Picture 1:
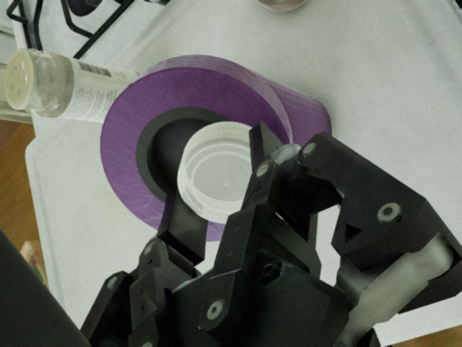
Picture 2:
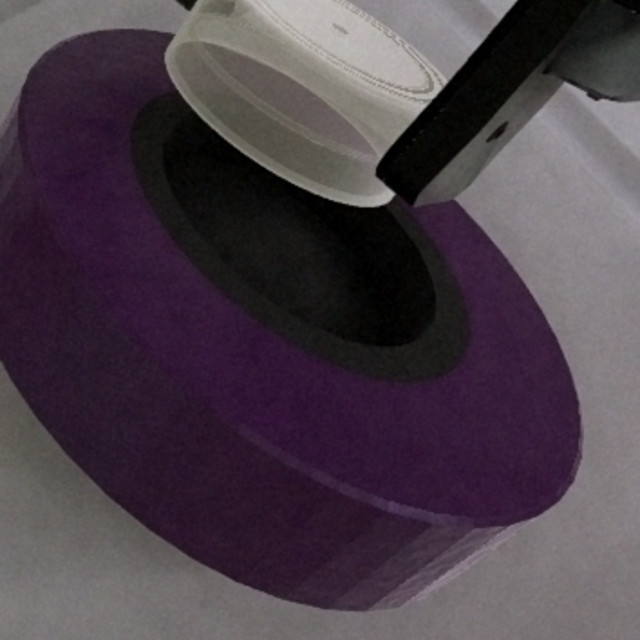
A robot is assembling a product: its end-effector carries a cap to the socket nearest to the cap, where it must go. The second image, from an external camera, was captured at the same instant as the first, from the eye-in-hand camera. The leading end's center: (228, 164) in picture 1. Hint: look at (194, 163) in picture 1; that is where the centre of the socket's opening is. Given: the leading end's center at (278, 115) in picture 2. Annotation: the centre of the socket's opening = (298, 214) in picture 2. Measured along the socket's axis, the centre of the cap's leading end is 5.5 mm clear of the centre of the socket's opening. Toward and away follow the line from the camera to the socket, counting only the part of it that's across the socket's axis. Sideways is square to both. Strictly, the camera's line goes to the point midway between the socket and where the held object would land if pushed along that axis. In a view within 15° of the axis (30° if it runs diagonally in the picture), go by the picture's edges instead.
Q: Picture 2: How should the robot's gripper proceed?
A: Swing the cap's rear end 4° towards the camera, pivoting on its leading end. Shift the cap 11.9 mm right and 13.6 mm towards the camera. Then guide it straight in.
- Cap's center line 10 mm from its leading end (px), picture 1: (227, 175)
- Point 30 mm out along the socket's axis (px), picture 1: (180, 195)
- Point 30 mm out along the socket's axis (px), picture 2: (418, 69)
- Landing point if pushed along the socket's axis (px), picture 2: (260, 138)
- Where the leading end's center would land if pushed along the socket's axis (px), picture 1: (230, 159)
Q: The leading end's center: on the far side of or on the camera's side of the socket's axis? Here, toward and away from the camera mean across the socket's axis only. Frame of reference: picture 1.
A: Camera's side
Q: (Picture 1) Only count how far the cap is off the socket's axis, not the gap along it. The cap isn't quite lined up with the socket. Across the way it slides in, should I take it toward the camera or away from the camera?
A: away
